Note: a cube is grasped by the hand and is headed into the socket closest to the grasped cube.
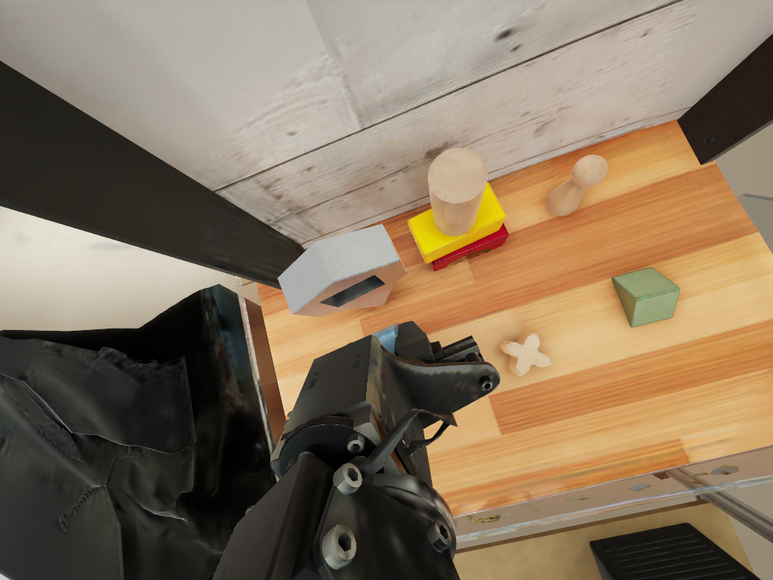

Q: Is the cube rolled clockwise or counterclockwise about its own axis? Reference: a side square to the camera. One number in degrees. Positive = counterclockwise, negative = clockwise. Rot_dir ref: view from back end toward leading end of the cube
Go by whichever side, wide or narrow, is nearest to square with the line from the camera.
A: +13
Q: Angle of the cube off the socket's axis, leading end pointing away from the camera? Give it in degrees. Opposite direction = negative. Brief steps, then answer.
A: If it were straight, the cube would be seen about 85° from end-on
It's seen about 96° from end-on
Its back end leans 96 - 85 = 11° farther from the camera, so its leading end points closer to the camera
Answer: -11
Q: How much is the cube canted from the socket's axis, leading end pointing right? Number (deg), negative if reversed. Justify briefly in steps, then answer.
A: Leading end at [373, 334]
10 mm back along its center line: [380, 350]
If it were straight, that would be at [380, 350]
The difference has a component of 0.1 px right
At about 1.72 px/mm, that's 0.1 / 1.72 = 0.1 mm
Its back end leans asin(0.1 / 10) = 1° that way, so its leading end points left
Answer: -1
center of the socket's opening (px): [354, 292]
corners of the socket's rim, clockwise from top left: [318, 302], [374, 274], [385, 283], [338, 307]
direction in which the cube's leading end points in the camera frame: [-0.41, -0.91, 0.01]
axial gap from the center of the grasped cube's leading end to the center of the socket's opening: 26.7 mm
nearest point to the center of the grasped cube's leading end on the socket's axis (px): [373, 334]
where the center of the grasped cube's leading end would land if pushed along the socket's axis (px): [355, 294]
